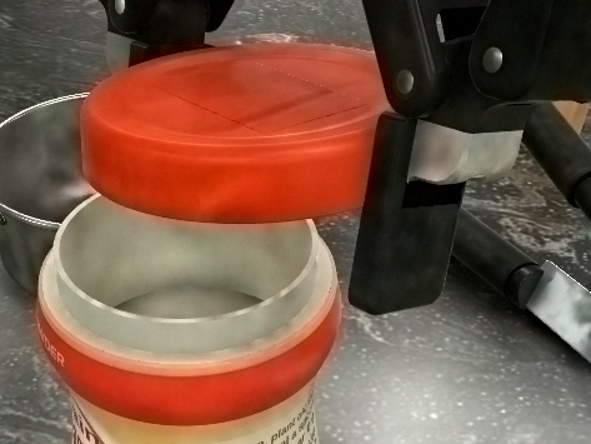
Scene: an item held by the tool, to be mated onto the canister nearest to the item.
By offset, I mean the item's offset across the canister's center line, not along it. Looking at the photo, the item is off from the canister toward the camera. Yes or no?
Yes
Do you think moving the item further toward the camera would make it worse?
Yes
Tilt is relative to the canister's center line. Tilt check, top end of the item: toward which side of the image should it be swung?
Right
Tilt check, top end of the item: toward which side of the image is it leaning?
Left
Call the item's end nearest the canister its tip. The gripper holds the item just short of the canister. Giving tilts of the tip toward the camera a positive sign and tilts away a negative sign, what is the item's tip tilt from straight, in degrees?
+10°
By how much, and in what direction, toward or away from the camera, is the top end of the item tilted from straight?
10° away from the camera
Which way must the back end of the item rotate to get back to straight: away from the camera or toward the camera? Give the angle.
Toward the camera, 10°
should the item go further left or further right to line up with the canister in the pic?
further left
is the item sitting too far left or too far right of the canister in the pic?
too far right
